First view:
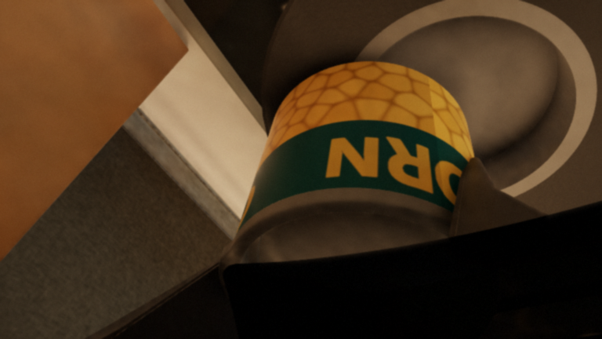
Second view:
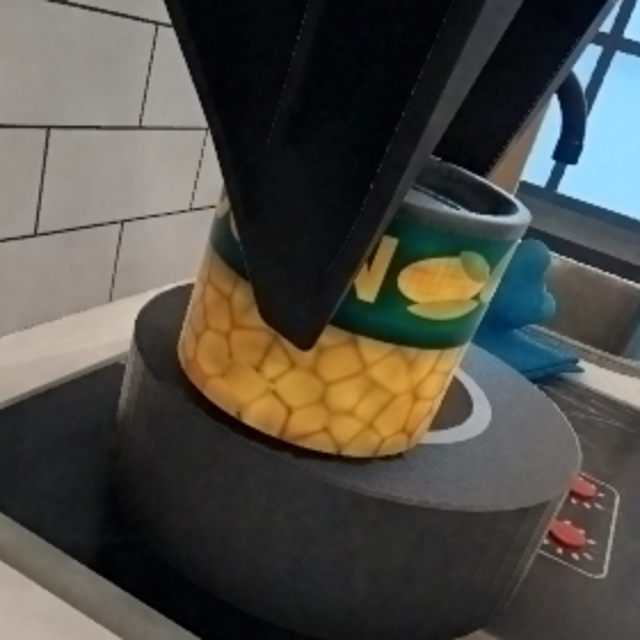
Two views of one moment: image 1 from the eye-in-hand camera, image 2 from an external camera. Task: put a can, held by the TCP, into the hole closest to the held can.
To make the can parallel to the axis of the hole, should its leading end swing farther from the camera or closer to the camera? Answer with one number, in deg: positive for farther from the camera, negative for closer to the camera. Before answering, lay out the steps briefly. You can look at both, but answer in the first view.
Leading end at (366, 149)
30 mm back along its center line: (362, 215)
If it were straight, that would be at (361, 211)
The difference has a component of 4.0 px farther from the camera
At about 2.61 px/mm, that's 4.0 / 2.61 = 1.5 mm
Its rear end leans asin(1.5 / 30) = 3° that way, so its leading end points closer to the camera
Answer: 3

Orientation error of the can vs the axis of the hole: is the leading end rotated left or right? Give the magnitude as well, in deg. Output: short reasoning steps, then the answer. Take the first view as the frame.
Leading end at (366, 149)
30 mm back along its center line: (362, 215)
If it were straight, that would be at (361, 211)
The difference has a component of 1.1 px right
At about 3.55 px/mm, that's 1.1 / 3.55 = 0.3 mm
Its rear end leans asin(0.3 / 30) = 1° that way, so its leading end points left
Answer: Left, 1 deg

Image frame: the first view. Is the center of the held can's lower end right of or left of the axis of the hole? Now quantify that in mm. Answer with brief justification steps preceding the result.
Leading end at (366, 149), hole at (457, 120)
Gap along the axis ≈ 3.6 mm
Pushed straight in, it lands at (366, 143)
Its miss has a component of 91.7 px left
Scale that way ≈ 3.15 px/mm
Offset = 91.7 / 3.15 = 29.1 mm
Answer: Left, 29.1 mm

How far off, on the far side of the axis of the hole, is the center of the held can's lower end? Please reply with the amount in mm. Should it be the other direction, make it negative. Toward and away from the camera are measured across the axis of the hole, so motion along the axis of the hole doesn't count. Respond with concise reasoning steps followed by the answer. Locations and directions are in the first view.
The first view: leading end at (366, 149), hole at (457, 120)
The second view: leading end at (305, 378), hole at (360, 367)
Let g be the gap along the axis, d the offset away from the first view's camera, and s the offset to the right in the first view
s ≈ -29.2 mm
In the first view it looks 2.6 mm out along the axis: 0.54 g + 0.83 d + 0.15 s = 2.6
In the second view it looks -7.1 mm out along the axis: 0.92 g - 0.23 d + 0.31 s = -7.1
Solving: g = 3.6 mm, d = 6.0 mm
Answer: 6.0
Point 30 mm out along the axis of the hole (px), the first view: (470, 181)
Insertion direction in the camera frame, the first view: [0.16, -0.62, 0.77]
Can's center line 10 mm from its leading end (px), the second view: (317, 343)
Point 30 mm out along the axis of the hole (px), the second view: (395, 268)
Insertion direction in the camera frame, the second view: [-0.26, 0.86, 0.43]
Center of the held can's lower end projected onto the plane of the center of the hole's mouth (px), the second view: (301, 390)

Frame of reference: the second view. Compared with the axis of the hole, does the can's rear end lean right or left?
Right

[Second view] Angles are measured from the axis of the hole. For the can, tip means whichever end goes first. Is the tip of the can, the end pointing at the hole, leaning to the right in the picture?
No
